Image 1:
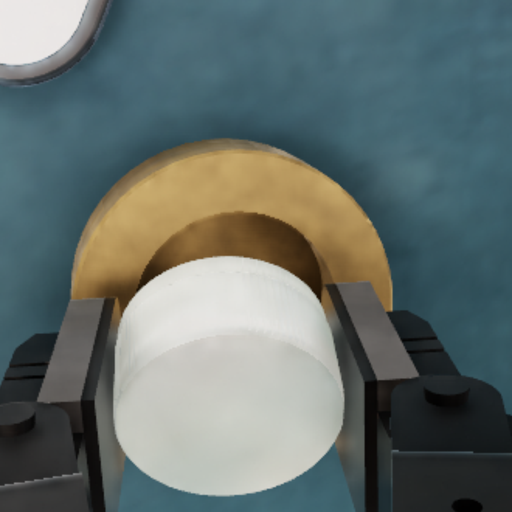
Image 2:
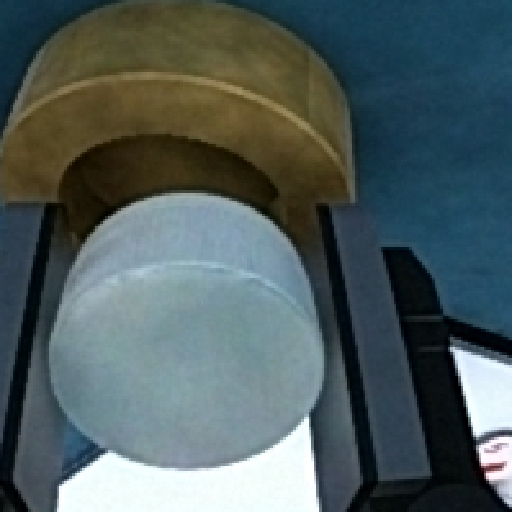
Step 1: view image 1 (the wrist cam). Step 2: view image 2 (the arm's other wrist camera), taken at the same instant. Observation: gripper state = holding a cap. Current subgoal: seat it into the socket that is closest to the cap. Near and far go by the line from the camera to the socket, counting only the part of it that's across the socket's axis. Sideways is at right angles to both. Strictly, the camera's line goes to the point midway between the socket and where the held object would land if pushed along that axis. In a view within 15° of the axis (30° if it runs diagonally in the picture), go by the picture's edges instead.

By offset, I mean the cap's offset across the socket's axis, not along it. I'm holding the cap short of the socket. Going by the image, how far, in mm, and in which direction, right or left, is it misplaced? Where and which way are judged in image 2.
4.0 mm, right
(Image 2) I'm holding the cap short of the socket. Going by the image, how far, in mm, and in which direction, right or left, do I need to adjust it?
4.0 mm, left
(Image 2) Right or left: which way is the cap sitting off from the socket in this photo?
right
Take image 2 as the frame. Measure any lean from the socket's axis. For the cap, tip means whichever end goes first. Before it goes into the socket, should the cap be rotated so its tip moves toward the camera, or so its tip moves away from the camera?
It should be rotated so its tip moves toward the camera.
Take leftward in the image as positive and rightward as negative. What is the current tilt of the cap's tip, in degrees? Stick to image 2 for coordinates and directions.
3.0°
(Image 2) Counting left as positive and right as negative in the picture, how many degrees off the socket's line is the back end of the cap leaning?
-3.0°
